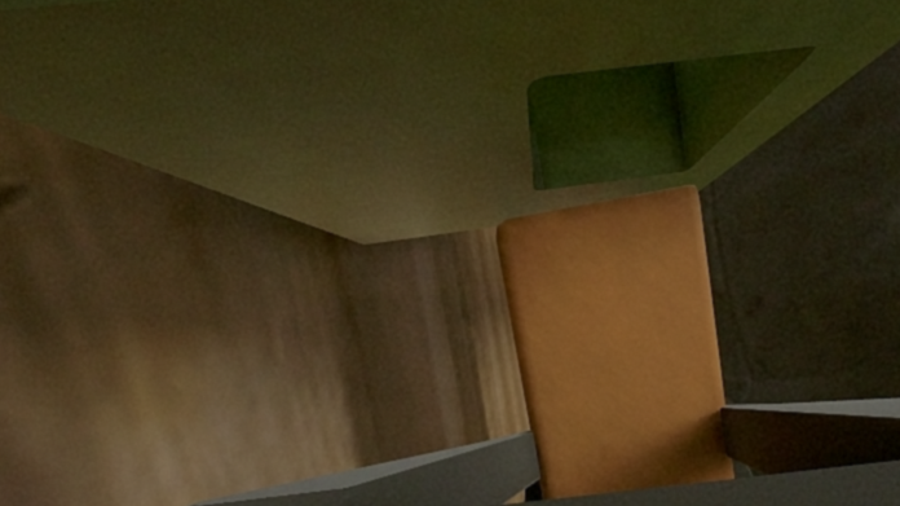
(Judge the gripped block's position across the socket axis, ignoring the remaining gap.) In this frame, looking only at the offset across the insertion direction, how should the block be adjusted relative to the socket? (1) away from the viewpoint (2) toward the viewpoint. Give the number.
2

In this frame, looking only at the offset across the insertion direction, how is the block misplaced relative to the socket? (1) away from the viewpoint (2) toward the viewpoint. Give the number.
1

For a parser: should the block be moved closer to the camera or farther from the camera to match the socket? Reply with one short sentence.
It should be moved closer to the camera.

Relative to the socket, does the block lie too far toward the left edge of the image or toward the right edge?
It lies too far toward the left edge.

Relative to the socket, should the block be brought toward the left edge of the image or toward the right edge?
It should be brought toward the right edge.
